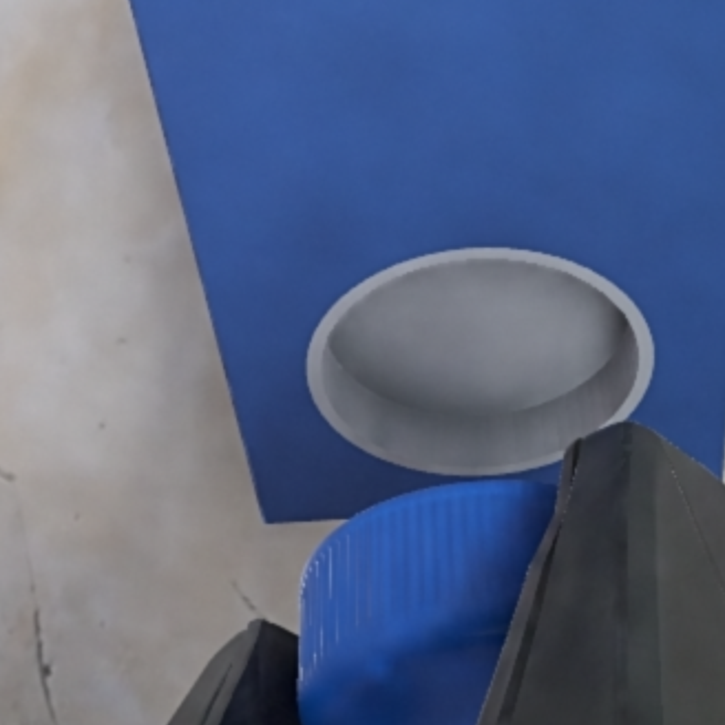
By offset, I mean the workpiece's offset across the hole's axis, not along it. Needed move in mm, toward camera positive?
-11.2 mm

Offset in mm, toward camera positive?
11.2 mm

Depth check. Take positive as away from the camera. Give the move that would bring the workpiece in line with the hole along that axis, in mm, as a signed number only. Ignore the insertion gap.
+11.2
